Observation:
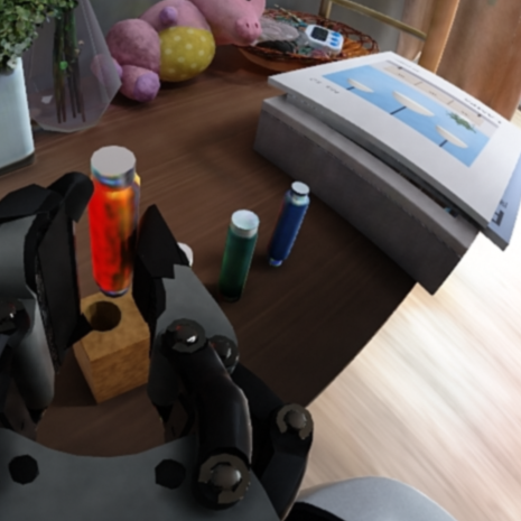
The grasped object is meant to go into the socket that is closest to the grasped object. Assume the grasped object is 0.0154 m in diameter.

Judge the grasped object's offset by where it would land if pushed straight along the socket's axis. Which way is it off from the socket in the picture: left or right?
Right
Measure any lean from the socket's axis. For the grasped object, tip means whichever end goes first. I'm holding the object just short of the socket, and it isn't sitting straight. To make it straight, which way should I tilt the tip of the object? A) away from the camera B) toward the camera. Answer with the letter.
B
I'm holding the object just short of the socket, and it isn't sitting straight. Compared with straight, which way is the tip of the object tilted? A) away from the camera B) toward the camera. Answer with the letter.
A
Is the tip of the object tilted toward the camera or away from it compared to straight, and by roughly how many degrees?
Away from the camera, 5.7°
